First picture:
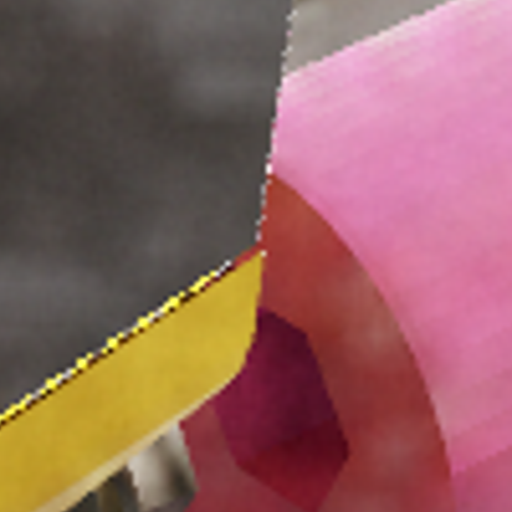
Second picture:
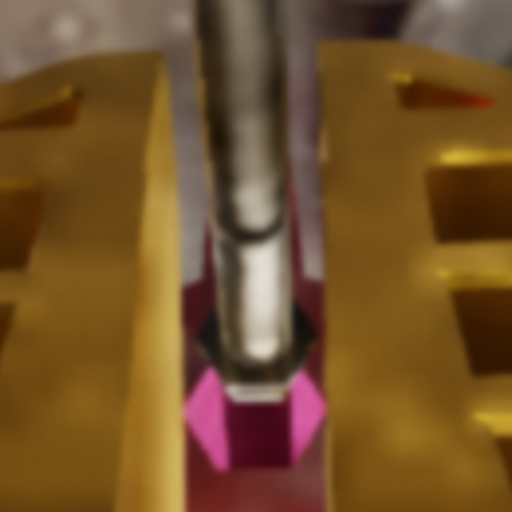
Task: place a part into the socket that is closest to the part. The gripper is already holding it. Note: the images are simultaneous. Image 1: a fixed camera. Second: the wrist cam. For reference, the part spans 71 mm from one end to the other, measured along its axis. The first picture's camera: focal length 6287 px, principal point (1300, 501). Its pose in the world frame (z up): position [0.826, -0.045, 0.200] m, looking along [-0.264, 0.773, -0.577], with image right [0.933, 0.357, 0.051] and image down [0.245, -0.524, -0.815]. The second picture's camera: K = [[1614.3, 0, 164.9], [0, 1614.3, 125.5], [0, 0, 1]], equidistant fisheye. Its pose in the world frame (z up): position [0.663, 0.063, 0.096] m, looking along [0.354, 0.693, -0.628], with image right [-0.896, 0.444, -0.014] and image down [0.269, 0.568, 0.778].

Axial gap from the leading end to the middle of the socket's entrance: 0.66 cm
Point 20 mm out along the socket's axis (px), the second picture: (245, 264)

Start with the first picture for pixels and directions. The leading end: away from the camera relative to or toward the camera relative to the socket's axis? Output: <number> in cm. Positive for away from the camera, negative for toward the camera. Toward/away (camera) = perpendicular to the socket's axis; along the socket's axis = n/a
+0.05
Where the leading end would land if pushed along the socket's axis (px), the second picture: (260, 406)
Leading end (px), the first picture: (149, 457)
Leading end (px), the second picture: (258, 363)
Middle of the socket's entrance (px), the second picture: (254, 409)

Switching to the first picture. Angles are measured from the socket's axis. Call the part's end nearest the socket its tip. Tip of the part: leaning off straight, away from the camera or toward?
Away

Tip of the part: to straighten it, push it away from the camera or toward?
Toward
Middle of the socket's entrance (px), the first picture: (270, 400)
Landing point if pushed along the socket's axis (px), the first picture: (264, 400)
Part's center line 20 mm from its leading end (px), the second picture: (250, 225)
